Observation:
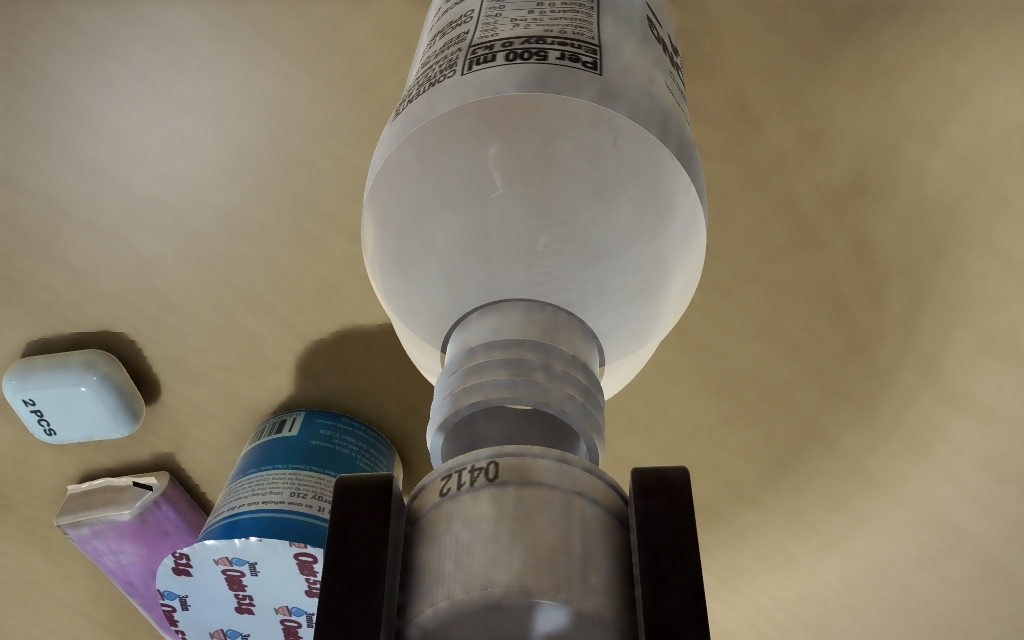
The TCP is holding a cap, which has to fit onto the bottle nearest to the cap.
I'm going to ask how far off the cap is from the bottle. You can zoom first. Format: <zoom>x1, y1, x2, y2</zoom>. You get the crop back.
<zoom>320, 220, 740, 640</zoom>
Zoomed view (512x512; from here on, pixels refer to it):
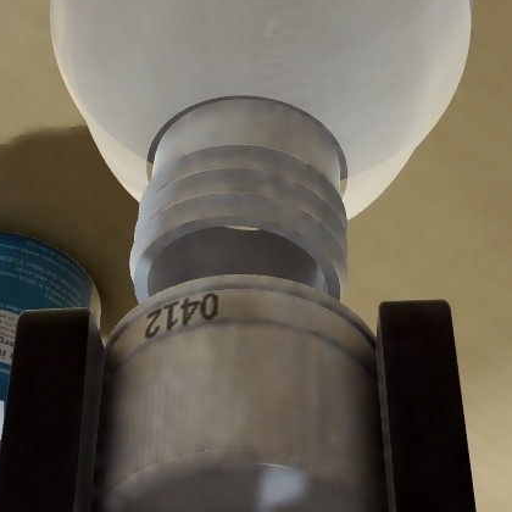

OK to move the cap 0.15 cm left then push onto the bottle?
Not yet. Swing the cap's rear end 2 degrees left and 5 degrees away from the camera, pivoting on its leading end. Then make that move, and push it straight on.

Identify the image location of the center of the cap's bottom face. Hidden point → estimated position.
[242, 380]

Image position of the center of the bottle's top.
[236, 290]

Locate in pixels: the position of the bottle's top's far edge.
[231, 358]

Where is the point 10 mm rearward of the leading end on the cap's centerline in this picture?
[241, 451]

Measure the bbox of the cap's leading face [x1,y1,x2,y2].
[98, 272, 387, 474]

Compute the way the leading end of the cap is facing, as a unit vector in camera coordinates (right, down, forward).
[0.02, -0.57, 0.82]

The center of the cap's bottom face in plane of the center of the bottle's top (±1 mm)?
No

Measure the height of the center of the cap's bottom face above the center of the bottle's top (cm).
1.33

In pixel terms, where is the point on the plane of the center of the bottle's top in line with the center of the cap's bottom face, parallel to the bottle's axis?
[249, 291]

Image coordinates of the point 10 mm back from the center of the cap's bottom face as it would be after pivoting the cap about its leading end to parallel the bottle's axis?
[237, 456]
